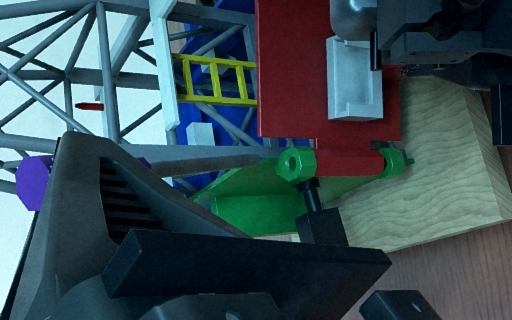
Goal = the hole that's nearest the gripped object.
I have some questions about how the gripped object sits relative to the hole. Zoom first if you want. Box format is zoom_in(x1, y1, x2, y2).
zoom_in(190, 80, 330, 220)
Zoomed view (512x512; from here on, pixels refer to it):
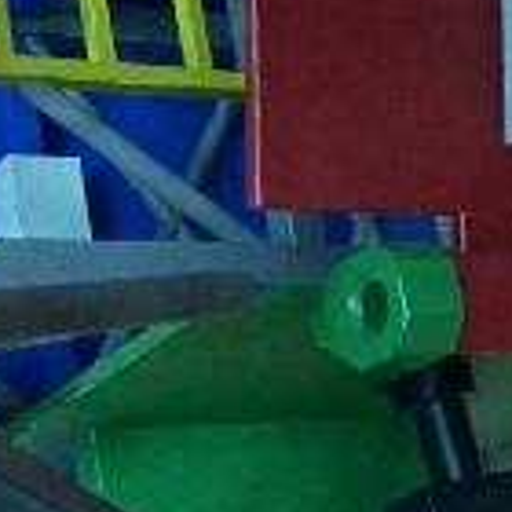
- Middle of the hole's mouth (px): x=368, y=306
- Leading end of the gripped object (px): x=258, y=288
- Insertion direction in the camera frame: [0.85, 0.00, 0.52]
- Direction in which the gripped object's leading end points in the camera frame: [0.52, -0.06, 0.85]
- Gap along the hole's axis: 19.8 mm
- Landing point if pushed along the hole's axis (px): x=382, y=289

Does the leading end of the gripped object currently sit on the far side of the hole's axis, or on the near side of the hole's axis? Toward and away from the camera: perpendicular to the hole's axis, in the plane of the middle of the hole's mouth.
Near side

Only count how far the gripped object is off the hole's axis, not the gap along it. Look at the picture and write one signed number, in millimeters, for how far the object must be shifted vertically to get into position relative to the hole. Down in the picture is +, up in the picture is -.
+2.3 mm

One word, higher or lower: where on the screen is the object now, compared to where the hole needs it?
higher

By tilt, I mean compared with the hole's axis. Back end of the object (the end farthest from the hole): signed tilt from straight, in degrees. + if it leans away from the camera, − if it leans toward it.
-27°

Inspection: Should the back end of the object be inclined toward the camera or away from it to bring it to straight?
The back end should be inclined 27° away from the camera.
